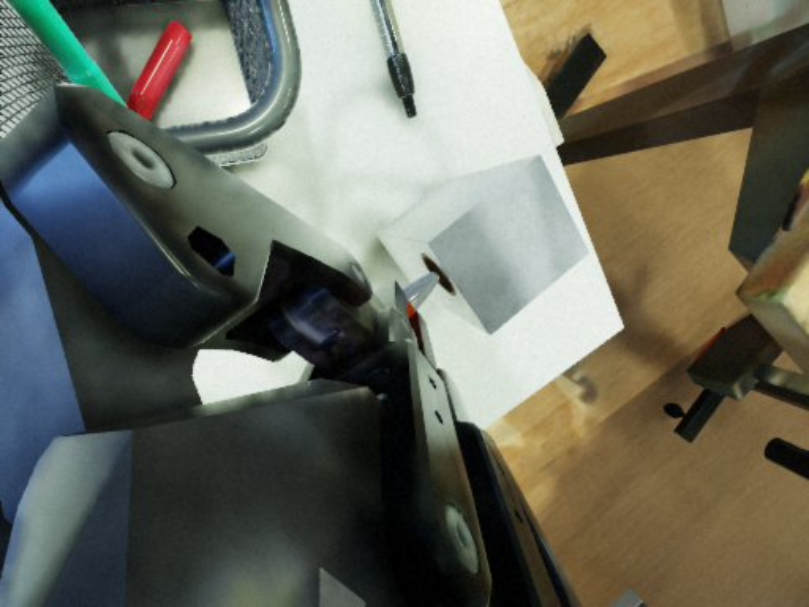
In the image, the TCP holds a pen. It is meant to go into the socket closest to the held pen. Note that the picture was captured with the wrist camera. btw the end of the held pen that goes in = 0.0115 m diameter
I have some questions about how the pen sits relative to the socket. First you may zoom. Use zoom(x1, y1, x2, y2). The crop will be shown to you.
zoom(360, 200, 520, 360)
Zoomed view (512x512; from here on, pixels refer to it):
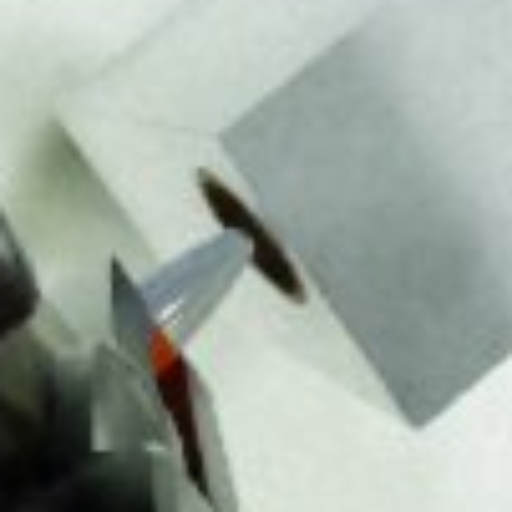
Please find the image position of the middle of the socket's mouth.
(249, 237)
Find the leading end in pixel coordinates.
(242, 240)
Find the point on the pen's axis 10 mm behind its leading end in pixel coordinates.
(182, 295)
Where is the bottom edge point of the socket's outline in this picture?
(294, 294)
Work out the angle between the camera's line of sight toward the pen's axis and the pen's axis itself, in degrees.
69°
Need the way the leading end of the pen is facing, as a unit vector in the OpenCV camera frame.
[0.72, -0.65, 0.25]
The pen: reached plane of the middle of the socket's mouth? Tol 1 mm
Yes
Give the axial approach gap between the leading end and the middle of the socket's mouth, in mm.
1 mm
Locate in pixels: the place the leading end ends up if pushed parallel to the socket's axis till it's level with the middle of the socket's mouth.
(248, 235)
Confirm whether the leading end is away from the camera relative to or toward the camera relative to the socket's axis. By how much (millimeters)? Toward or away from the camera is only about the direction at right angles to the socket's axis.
Unclear from this view: probably between 10 mm toward and 2 mm away. A closer look or another angle would help.
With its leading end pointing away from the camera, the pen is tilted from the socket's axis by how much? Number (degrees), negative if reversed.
+9
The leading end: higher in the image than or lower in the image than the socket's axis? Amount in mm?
0 mm
